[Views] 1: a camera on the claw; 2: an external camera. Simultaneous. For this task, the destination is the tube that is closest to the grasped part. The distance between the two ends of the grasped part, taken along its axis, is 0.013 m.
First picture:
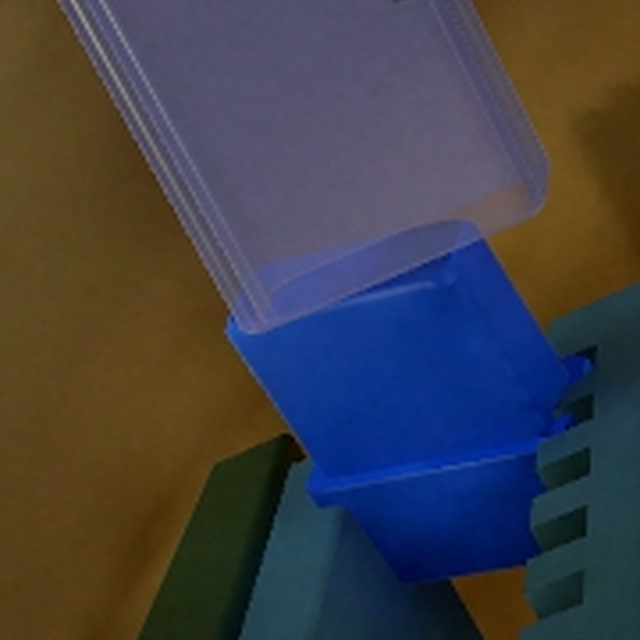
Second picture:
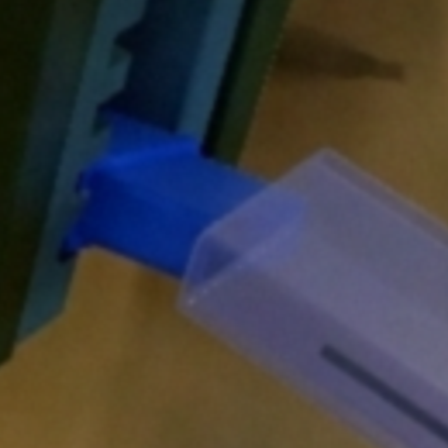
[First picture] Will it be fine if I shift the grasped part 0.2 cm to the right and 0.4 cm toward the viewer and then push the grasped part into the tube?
Not yet. Tilt the grasped part's tail end 4.4° to the left and 13.0° toward the viewer, pivoting on its leading end. Roll it 18.5° clockwise, as seen from its tail end. Then make that move, and guide it straight in.
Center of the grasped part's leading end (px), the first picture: (343, 271)
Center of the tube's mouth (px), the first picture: (399, 250)
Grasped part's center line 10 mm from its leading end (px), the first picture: (478, 477)
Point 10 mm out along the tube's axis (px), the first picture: (534, 507)
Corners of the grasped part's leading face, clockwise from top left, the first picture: (245, 265), (476, 208), (449, 278), (214, 333)
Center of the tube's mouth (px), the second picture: (251, 226)
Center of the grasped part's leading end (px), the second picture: (256, 242)
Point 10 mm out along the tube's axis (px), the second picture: (90, 117)
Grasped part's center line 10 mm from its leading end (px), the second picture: (92, 177)
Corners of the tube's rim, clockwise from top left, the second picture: (200, 238), (320, 154), (299, 214), (181, 299)
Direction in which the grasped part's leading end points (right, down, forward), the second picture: [0.75, 0.43, -0.51]
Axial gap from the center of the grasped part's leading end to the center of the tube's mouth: 0.1 cm
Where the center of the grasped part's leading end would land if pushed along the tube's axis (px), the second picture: (269, 251)
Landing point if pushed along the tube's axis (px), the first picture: (331, 249)
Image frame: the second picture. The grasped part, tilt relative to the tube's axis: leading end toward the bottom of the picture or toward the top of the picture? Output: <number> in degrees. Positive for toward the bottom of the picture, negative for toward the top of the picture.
-10.8
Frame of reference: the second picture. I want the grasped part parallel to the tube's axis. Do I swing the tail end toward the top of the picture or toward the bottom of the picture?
Up
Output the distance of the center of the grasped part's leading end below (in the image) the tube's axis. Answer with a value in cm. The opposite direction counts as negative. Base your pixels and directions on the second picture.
0.0
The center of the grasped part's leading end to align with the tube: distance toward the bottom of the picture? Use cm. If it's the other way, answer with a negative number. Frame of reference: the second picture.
0.0
